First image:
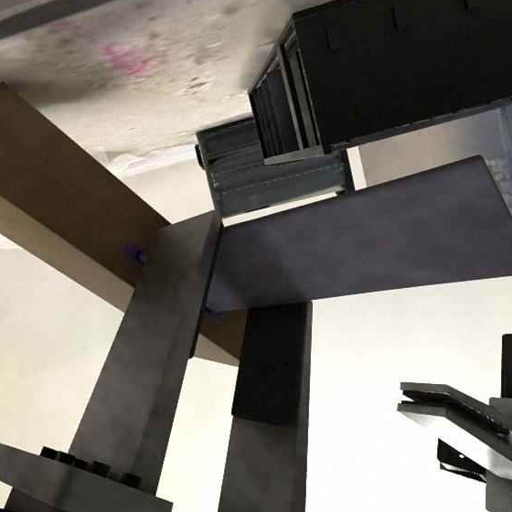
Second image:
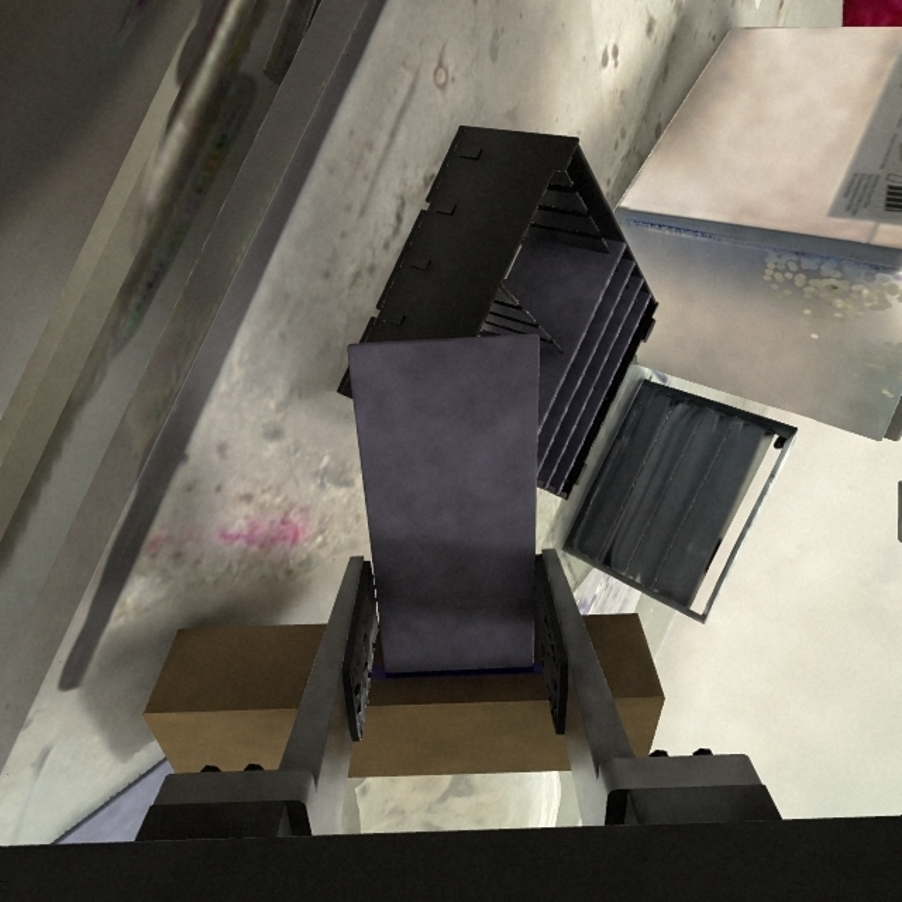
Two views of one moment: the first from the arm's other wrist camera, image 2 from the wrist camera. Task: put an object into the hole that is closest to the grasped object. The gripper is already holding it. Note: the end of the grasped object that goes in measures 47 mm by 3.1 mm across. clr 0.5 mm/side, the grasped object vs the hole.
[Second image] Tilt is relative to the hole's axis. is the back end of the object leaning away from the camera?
yes
